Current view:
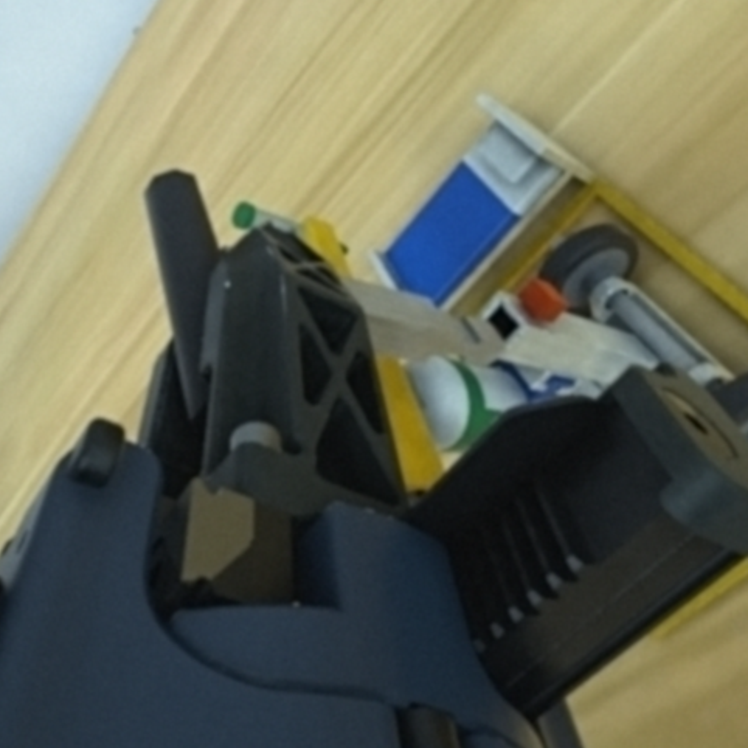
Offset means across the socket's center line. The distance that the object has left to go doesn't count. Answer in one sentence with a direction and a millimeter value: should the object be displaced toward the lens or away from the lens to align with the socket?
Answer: It should be displaced 8.7 mm away from the lens.

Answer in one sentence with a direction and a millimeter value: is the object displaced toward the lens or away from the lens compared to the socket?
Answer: It is displaced 8.7 mm toward the lens.

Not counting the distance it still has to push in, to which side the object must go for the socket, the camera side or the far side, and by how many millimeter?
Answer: To the far side, 8.7 mm.

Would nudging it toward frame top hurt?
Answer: No

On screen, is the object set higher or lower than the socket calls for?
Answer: lower

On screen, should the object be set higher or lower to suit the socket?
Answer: higher
